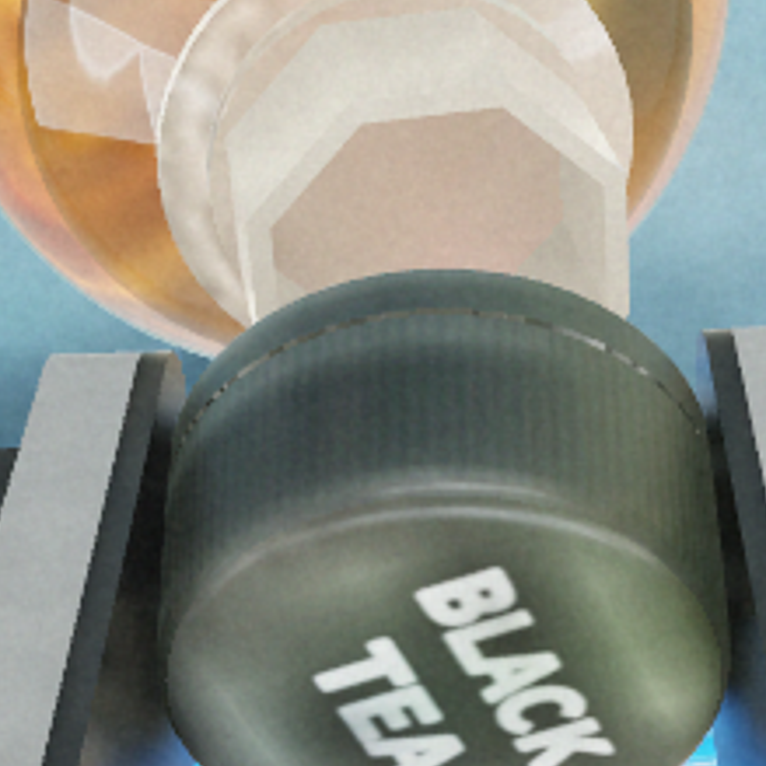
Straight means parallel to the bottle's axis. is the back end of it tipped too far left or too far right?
left
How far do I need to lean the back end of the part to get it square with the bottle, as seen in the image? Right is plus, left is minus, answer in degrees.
13°
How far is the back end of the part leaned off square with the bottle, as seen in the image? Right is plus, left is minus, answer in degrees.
-13°
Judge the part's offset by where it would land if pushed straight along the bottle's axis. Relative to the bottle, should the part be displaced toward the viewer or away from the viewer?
Toward the viewer
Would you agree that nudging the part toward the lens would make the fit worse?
No
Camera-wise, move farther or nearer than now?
Nearer
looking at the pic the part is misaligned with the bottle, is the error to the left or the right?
to the left
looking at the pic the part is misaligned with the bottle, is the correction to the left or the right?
to the right
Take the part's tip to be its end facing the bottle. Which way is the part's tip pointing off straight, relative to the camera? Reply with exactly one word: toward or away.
toward
